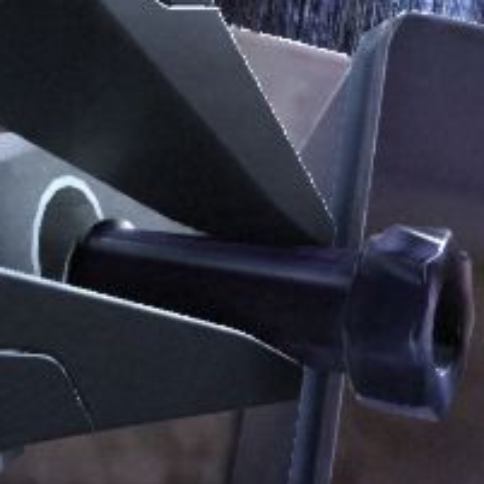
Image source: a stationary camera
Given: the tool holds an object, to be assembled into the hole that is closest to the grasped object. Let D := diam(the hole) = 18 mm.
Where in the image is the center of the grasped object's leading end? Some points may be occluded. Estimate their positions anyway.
(100, 276)

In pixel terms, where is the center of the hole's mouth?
(73, 253)

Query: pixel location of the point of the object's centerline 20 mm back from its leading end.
(229, 295)

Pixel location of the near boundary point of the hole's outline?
(37, 254)

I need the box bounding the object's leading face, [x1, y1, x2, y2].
[61, 218, 135, 335]

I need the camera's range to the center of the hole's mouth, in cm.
11.8 cm

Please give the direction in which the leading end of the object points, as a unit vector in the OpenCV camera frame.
[-0.80, -0.05, 0.60]

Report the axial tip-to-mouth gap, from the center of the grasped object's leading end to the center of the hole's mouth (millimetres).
2.9

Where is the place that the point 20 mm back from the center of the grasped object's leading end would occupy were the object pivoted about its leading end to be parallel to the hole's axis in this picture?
(243, 269)

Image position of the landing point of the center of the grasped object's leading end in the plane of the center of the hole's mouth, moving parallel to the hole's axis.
(81, 277)

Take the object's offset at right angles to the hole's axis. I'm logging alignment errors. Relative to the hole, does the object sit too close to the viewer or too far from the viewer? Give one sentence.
It sits too far from the viewer.

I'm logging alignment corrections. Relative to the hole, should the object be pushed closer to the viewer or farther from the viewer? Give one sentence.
It should be pushed closer to the viewer.

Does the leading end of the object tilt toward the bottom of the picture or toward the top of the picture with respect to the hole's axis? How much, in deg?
8° up

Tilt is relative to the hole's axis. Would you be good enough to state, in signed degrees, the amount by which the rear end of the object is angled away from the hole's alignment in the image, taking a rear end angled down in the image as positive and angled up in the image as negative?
+8°

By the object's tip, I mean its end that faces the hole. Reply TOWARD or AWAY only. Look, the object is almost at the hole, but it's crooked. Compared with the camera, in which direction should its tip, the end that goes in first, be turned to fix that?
TOWARD

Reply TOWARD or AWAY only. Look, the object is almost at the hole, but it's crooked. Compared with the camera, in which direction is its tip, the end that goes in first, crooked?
AWAY

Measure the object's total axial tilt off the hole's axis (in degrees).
14
